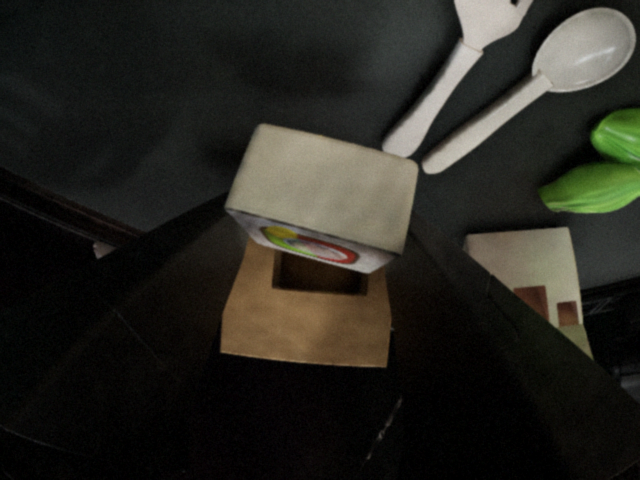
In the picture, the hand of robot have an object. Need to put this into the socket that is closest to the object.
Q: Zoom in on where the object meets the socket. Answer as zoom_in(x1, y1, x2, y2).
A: zoom_in(190, 140, 410, 360)
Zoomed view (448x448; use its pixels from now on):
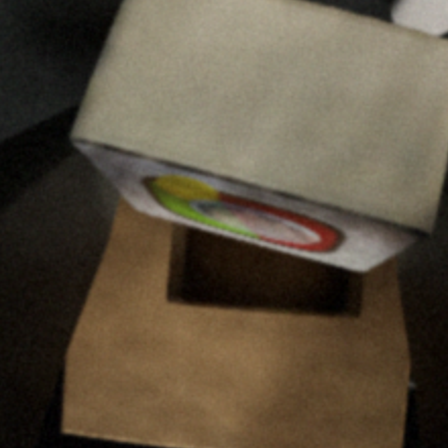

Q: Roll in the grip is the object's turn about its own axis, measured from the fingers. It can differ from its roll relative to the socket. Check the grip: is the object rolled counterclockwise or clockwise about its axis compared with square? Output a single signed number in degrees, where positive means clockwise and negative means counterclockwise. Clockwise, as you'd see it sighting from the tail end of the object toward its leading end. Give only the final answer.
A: 10

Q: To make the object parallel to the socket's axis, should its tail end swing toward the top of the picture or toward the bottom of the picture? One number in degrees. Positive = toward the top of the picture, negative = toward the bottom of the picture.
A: -5

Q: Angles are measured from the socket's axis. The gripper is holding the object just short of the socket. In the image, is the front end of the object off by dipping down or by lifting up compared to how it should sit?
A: down

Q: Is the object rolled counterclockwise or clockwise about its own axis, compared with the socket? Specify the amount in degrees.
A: 11° clockwise

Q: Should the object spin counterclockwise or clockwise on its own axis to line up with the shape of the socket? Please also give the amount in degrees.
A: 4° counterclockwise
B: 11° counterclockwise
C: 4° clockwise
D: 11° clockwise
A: B

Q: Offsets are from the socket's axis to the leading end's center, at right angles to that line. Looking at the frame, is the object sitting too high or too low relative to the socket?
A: Too high

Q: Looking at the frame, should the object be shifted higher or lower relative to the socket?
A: Lower

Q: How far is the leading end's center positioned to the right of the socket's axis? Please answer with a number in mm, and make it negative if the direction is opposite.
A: -0.2

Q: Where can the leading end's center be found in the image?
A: [266, 176]

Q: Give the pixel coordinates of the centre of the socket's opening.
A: [267, 253]

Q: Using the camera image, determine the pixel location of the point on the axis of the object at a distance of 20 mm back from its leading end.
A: [268, 135]

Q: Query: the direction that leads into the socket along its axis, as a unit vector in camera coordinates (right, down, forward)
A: [0.00, 0.13, 0.99]

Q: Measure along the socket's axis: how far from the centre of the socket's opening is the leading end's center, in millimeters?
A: Hard to tell when looking along the axis: probably 23 to 36 mm. A look from the side would help.

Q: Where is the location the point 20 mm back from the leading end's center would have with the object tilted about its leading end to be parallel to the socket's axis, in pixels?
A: [266, 147]

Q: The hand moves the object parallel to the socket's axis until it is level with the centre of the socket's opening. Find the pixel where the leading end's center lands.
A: [266, 199]
